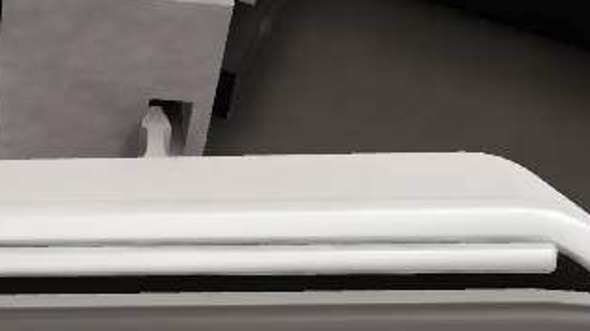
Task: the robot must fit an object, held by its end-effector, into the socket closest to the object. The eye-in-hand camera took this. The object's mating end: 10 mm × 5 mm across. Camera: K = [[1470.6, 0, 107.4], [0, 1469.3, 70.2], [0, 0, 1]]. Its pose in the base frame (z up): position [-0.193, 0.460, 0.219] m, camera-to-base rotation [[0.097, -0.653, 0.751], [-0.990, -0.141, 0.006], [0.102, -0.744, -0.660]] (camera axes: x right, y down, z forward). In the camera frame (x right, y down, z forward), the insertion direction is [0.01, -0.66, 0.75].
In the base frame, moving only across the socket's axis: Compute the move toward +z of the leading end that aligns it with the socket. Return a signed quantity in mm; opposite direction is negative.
-1.9
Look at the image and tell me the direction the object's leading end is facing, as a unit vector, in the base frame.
[1.00, 0.07, -0.02]
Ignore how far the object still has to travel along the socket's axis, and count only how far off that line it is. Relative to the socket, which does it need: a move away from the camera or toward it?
away
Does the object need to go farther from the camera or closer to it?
Farther from the camera, by 2.2 mm.
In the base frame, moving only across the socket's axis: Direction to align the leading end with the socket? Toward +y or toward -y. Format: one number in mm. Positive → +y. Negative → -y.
-2.4
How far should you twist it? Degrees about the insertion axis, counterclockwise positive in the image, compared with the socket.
-4
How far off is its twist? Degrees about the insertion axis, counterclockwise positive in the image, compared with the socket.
+4
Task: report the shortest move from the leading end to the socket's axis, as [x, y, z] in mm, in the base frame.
[0.2, -2.4, -1.9]
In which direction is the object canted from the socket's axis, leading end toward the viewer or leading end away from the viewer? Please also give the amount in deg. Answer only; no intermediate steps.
1 deg away
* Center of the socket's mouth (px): (166, 127)
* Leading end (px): (154, 120)
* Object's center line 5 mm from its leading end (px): (154, 140)
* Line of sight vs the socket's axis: 44 deg
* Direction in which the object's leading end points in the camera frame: [0.02, -0.65, 0.76]
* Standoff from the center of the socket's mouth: 0.6 mm
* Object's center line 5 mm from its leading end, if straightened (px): (154, 141)
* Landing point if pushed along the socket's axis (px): (154, 117)
